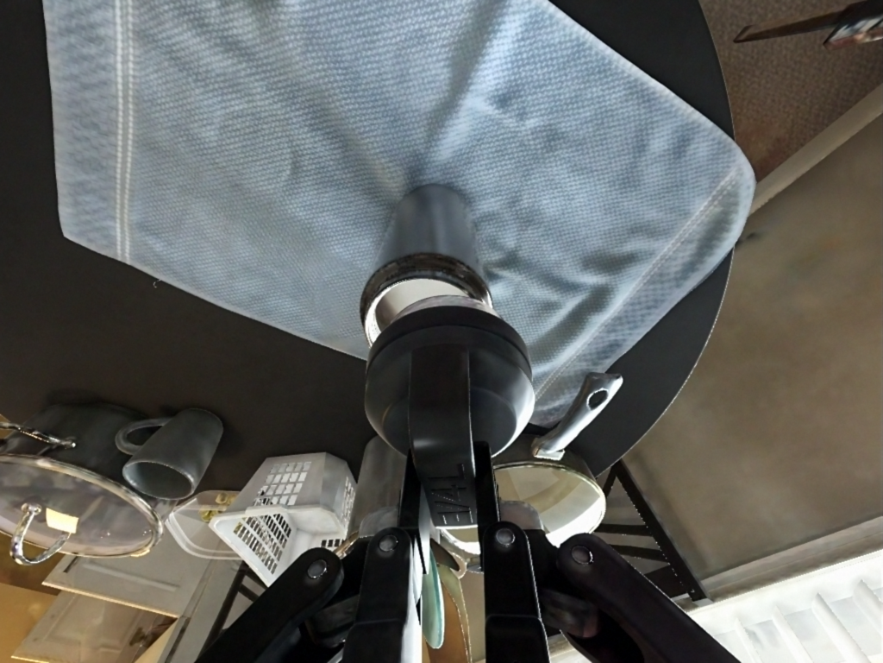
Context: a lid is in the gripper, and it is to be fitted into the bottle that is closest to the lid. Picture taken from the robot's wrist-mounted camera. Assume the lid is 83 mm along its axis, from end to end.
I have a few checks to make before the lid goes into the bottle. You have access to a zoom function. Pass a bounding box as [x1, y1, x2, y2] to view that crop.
[240, 210, 580, 550]
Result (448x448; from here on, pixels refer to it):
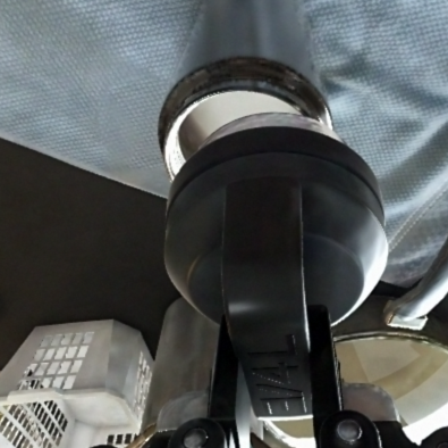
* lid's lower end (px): (273, 183)
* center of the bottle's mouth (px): (244, 162)
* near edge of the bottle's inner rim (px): (244, 91)
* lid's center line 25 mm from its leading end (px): (274, 227)
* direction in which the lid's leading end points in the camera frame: [0.00, -0.60, 0.80]
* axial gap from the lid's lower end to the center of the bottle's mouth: 24.3 mm
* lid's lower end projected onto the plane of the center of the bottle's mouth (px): (272, 150)
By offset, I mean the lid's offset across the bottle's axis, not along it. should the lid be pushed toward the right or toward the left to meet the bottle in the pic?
toward the left
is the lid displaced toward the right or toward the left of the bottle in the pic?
toward the right
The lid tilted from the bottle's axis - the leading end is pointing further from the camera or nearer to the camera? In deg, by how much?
3.2° nearer
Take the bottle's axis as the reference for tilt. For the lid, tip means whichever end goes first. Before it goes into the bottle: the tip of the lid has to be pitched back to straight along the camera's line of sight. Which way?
Away from the lens
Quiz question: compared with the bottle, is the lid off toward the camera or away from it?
Toward it
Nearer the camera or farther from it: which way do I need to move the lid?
Farther from it.
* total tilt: 3.2°
